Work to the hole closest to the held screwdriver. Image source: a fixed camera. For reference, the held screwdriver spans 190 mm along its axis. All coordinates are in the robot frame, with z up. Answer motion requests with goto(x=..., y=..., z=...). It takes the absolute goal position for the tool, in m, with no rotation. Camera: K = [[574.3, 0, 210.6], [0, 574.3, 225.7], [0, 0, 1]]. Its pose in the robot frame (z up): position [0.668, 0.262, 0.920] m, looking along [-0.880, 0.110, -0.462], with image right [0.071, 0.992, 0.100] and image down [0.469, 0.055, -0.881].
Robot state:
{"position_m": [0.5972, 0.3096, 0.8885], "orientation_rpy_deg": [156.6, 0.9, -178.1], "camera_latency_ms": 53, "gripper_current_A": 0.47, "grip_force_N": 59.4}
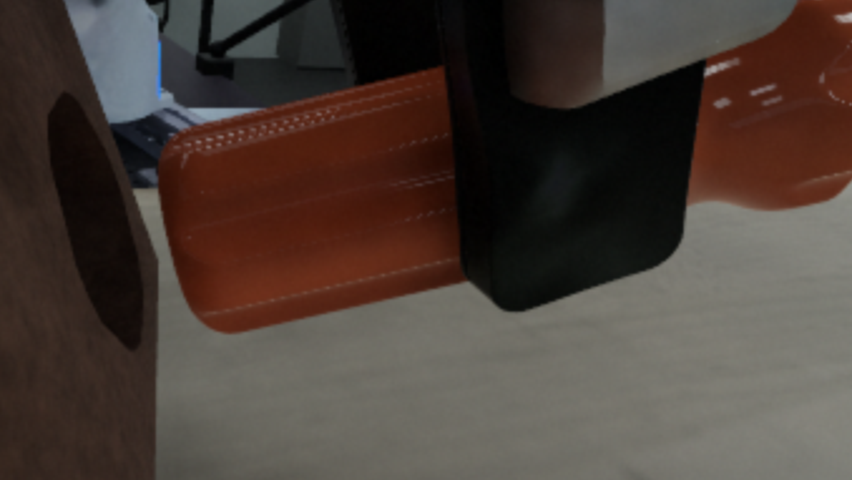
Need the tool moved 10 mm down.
goto(x=0.5972, y=0.3096, z=0.8785)
